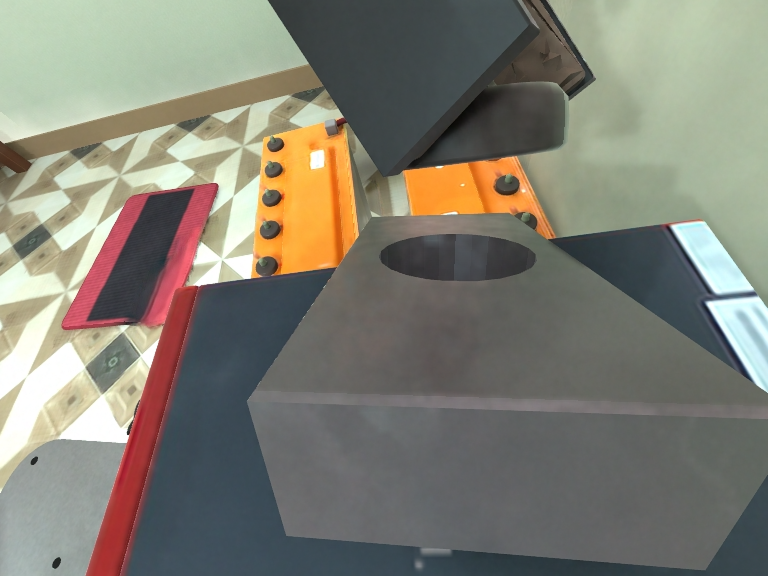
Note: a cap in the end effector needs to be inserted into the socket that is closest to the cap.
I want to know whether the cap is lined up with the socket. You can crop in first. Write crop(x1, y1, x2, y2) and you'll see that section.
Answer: crop(270, 20, 620, 370)
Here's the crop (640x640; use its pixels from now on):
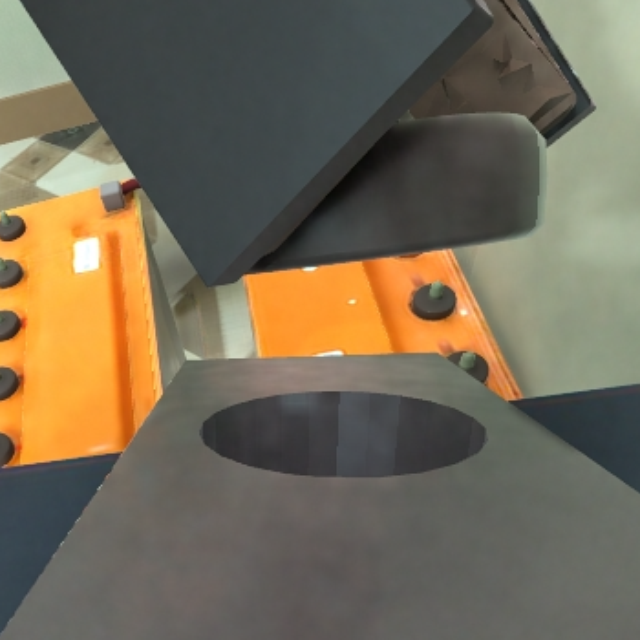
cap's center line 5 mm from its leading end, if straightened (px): [366, 209]
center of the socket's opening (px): [336, 425]
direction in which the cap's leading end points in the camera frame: [0.13, 0.92, 0.36]
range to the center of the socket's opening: 7.9 cm
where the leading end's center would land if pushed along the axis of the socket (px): [354, 429]
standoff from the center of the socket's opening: 20.8 mm
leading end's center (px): [363, 257]
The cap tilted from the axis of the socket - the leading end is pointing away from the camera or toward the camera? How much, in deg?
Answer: 1.4° toward
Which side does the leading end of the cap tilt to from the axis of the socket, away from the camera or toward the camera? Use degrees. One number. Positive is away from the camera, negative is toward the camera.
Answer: -1.4
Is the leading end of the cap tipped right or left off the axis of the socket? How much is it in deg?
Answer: 4.8° right
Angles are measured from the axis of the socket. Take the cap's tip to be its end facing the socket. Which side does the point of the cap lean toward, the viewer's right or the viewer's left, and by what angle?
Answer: The viewer's right, 4.8°
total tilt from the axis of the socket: 5.0°
